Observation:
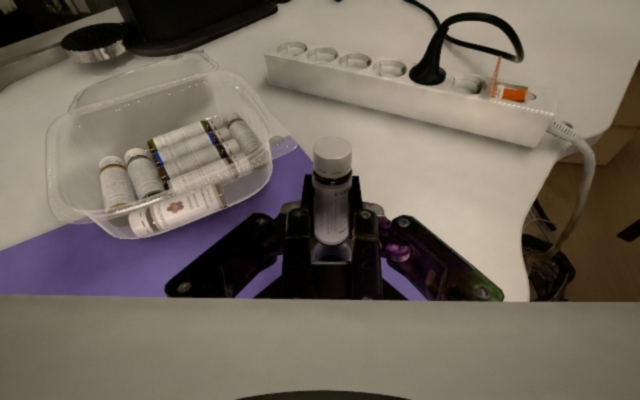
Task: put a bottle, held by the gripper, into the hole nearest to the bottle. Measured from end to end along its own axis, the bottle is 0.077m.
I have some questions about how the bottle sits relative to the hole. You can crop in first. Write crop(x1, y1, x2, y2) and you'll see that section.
crop(260, 130, 430, 300)
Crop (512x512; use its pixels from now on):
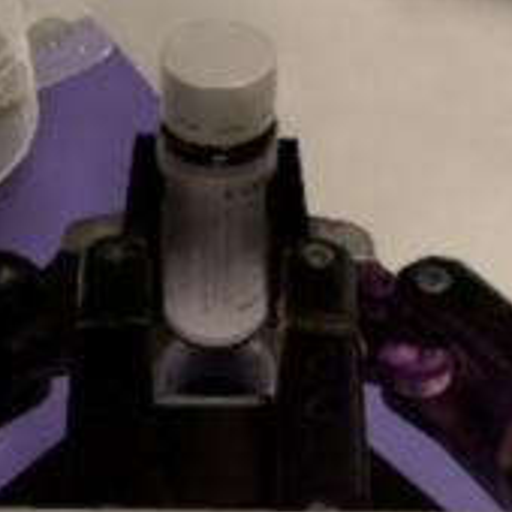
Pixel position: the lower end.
(215, 315)
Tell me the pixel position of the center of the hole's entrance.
(215, 377)
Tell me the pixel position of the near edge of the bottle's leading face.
(216, 356)
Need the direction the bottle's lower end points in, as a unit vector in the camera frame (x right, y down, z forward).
[0.02, 0.70, 0.72]
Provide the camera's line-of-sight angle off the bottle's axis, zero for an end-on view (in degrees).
38.0 degrees
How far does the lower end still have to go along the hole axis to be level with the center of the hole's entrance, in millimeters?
12.6 mm
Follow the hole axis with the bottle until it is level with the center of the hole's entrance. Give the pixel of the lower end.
(215, 343)
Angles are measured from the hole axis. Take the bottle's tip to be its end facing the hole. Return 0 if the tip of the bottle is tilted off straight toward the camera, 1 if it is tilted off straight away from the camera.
0
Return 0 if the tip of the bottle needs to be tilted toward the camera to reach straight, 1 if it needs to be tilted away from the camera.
1
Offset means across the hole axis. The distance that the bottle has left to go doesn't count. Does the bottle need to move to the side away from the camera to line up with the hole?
No
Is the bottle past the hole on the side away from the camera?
Yes
